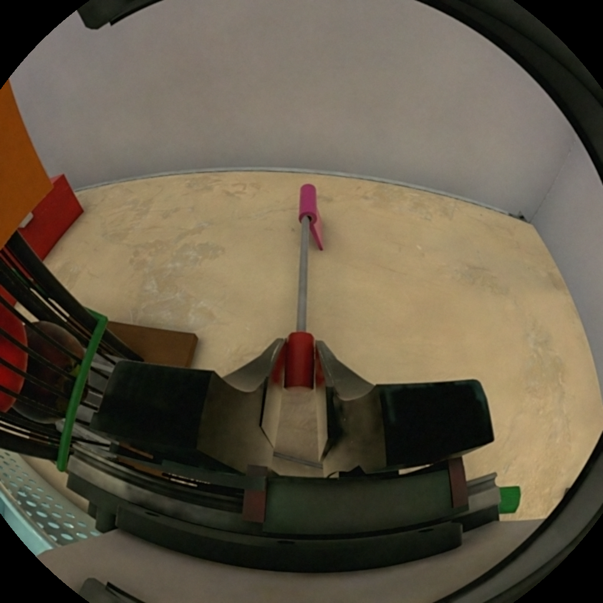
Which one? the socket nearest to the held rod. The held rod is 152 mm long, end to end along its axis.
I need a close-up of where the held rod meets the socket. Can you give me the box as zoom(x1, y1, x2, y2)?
zoom(240, 170, 340, 270)
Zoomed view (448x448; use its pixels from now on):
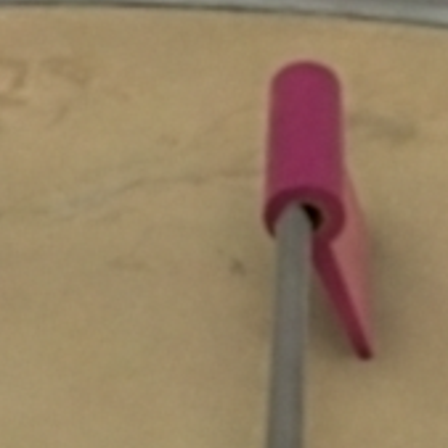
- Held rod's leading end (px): (294, 206)
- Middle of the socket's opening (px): (304, 218)
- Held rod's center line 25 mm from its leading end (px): (290, 286)
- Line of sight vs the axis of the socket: 37°
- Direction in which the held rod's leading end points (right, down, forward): [0.03, -0.83, 0.55]
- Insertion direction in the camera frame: [0.02, -0.83, 0.56]
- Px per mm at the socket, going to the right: 4.9
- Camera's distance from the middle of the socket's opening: 23.7 cm
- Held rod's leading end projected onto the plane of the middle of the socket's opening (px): (294, 202)
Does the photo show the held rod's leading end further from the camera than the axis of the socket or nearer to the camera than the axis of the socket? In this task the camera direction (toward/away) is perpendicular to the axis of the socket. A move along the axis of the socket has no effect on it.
Nearer
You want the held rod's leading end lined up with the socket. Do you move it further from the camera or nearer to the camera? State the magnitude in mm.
Further, 4 mm
